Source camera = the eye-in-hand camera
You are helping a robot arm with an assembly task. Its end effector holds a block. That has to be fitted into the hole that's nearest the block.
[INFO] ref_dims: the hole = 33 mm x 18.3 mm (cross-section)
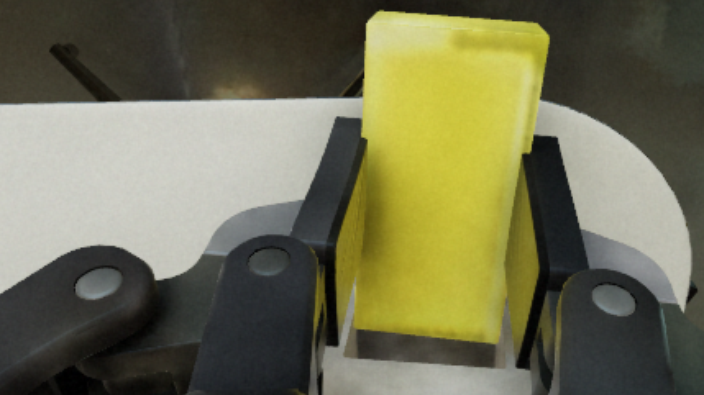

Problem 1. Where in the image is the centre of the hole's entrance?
[425, 334]
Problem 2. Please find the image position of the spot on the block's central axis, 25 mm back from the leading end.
[437, 209]
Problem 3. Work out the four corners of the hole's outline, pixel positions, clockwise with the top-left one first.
[356, 303], [500, 312], [506, 369], [342, 357]
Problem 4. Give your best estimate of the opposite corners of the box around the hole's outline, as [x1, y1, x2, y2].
[342, 303, 506, 369]
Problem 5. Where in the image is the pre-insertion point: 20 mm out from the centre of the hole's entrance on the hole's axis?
[429, 254]
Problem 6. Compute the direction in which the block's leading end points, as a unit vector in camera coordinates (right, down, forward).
[-0.06, 0.91, 0.42]
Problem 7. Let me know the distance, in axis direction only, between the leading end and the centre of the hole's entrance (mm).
4.5 mm
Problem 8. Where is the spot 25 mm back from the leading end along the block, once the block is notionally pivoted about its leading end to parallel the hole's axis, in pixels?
[431, 211]
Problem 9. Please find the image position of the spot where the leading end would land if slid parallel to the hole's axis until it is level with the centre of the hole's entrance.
[426, 333]
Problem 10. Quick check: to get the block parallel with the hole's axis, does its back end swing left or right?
left
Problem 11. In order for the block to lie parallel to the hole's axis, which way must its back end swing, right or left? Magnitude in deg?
left, 3 degrees
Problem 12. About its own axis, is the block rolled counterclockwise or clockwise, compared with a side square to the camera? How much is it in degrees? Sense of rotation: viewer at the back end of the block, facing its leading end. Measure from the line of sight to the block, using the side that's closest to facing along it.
counterclockwise, 1 degree
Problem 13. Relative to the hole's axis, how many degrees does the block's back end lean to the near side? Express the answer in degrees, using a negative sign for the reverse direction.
-2
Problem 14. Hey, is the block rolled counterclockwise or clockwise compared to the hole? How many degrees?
0 degrees
